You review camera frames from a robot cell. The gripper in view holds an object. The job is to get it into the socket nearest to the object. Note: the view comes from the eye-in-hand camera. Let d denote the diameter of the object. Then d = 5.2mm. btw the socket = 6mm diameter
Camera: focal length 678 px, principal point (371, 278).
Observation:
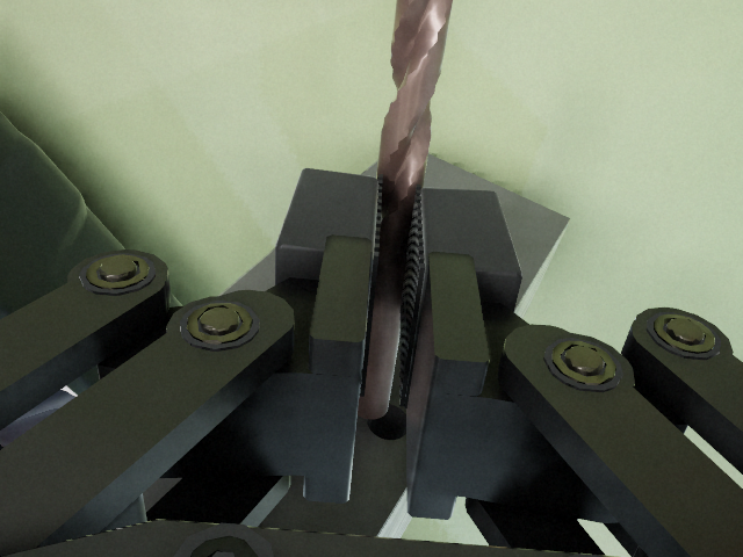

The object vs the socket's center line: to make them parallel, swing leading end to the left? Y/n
yes
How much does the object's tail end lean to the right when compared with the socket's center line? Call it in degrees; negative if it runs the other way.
-6.1
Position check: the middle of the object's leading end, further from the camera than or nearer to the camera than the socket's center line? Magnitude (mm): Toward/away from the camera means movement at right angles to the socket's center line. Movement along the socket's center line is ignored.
0.3 mm further
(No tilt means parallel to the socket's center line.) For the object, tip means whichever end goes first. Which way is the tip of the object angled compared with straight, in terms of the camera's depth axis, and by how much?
Toward the camera, 7.4°
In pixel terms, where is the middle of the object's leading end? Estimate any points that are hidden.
(369, 405)
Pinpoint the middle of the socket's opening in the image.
(388, 421)
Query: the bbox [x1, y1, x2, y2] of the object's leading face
[350, 392, 388, 419]
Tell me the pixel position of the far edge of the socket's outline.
(392, 404)
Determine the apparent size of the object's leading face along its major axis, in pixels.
38
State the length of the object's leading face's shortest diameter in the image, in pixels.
27
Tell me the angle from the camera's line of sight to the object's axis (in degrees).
45.0
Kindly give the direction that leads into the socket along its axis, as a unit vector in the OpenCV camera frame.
[-0.17, 0.72, 0.68]
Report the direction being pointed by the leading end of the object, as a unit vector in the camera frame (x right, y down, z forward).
[-0.10, 0.82, 0.56]
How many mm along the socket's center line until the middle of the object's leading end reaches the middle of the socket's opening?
1.8 mm
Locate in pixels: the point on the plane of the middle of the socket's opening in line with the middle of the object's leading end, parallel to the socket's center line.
(367, 413)
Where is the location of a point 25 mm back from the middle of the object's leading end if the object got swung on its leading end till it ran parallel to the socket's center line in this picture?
(407, 274)
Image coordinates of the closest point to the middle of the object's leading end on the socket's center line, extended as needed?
(390, 413)
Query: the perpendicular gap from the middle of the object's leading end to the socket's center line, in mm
3.1
